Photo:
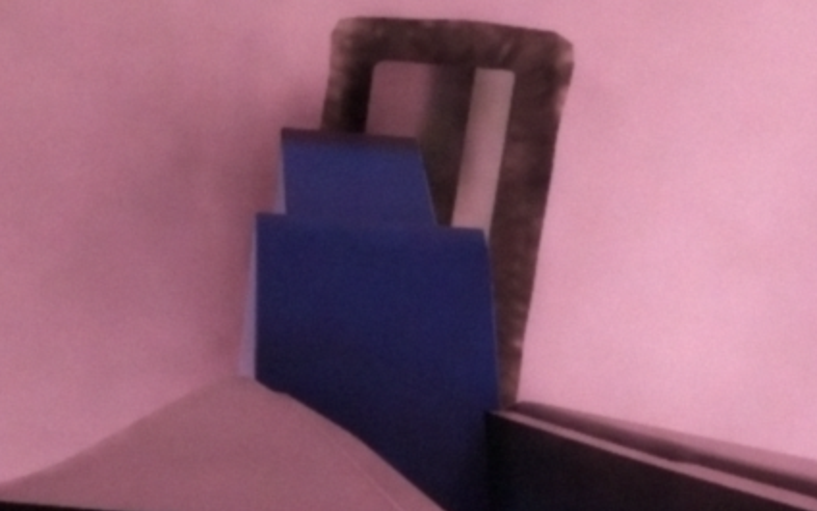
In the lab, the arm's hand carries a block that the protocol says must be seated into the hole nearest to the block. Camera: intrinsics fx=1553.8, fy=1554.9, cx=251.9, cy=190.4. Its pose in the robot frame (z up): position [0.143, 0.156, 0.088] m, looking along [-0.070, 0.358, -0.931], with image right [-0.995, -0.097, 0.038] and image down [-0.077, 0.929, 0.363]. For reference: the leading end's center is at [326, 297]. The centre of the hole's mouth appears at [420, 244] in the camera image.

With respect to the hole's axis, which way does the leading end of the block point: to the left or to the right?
right
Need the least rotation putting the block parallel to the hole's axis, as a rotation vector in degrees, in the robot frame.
[8, -1, 0]
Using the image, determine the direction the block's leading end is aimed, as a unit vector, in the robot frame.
[-0.01, -0.14, -0.99]
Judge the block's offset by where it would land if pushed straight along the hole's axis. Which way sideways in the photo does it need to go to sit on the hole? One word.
right
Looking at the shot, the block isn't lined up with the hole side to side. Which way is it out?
Left
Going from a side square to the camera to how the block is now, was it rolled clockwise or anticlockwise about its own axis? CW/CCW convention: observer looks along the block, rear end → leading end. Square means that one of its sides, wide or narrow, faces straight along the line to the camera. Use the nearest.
clockwise
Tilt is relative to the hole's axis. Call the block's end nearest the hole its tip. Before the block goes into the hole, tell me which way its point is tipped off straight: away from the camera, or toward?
Toward
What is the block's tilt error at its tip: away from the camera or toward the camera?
The tip is off by 7° toward the camera.
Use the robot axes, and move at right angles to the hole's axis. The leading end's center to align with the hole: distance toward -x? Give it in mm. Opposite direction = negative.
5
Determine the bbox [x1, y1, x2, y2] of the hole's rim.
[327, 57, 521, 415]
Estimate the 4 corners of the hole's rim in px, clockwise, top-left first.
[373, 57], [521, 70], [464, 415], [327, 406]
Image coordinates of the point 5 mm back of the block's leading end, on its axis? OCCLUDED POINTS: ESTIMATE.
[332, 356]
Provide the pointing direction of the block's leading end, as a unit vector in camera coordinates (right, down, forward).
[-0.01, -0.49, 0.87]
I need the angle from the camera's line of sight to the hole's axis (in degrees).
25
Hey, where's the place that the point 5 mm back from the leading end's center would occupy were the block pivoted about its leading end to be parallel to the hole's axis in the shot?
[335, 343]
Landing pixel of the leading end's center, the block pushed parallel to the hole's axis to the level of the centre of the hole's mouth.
[321, 269]
